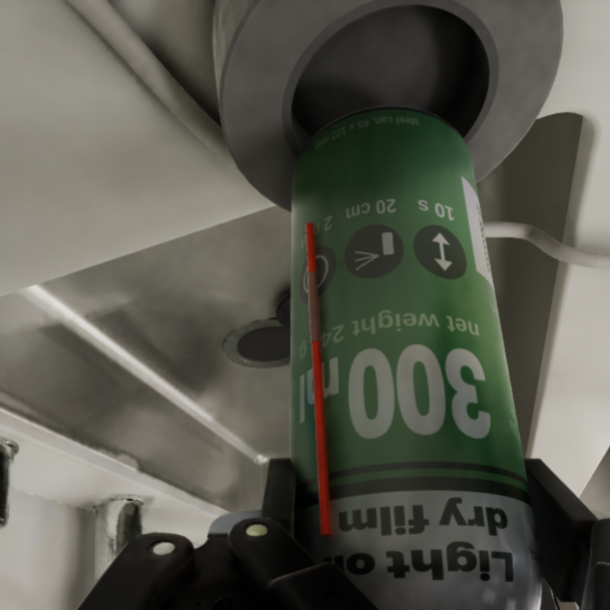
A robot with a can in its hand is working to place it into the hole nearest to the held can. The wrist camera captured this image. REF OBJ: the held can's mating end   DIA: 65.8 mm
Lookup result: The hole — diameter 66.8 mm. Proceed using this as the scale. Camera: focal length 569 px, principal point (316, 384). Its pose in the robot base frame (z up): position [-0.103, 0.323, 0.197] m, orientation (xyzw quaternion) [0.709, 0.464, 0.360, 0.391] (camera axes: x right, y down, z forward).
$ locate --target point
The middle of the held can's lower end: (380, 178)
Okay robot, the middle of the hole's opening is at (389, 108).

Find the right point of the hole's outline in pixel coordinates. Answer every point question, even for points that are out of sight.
(489, 69)
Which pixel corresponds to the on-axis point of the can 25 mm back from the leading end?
(384, 230)
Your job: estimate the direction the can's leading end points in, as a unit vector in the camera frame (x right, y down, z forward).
[-0.01, -0.90, 0.43]
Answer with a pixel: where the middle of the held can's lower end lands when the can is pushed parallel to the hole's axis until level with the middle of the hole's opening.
(377, 167)
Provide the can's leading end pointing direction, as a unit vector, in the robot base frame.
[0.03, 0.13, -0.99]
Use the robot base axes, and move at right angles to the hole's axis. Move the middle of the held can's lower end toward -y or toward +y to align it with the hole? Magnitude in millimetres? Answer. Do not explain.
10 mm +y
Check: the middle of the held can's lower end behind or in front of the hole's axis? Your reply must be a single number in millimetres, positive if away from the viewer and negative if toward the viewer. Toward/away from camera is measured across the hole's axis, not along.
24
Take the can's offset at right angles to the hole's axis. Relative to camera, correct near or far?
Near
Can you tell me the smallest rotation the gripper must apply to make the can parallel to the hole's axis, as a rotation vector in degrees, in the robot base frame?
[-8, 2, 0]
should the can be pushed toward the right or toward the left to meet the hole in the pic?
toward the right
